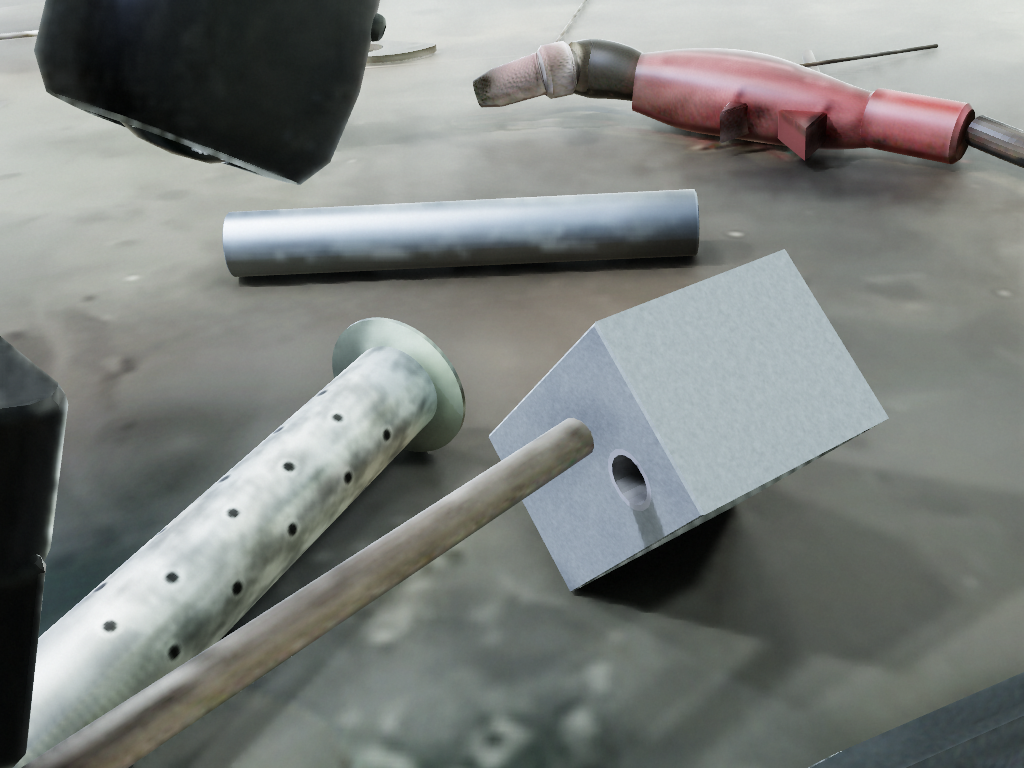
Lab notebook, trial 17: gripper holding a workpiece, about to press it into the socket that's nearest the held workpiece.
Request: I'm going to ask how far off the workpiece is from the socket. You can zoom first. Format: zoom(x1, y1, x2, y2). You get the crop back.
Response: zoom(420, 250, 740, 570)
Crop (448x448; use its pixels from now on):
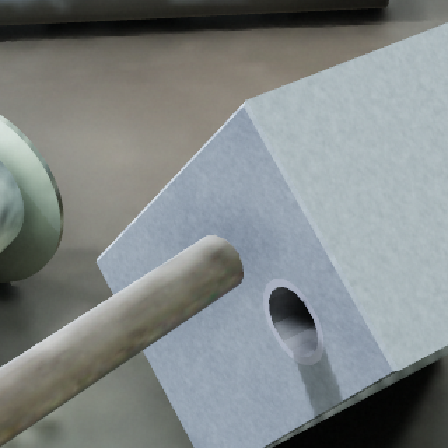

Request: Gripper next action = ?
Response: Tilt the workpiece's back end 9° up in the image and 7° away from the camera, pivoting on its leading end. Move the workpiece 10.6 mm down in the image and 3.9 mm away from the camera. Then guide it straight in.

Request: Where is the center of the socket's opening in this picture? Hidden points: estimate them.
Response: x=292, y=322

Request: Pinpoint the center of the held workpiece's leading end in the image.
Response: x=225, y=258

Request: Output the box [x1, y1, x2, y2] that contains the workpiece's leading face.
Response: [203, 232, 248, 284]

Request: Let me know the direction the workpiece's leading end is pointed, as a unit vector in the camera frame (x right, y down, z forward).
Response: [0.69, -0.43, 0.58]

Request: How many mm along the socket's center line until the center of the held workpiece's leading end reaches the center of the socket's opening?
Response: 7.4 mm

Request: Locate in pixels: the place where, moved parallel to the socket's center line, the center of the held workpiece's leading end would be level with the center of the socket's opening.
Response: x=271, y=238
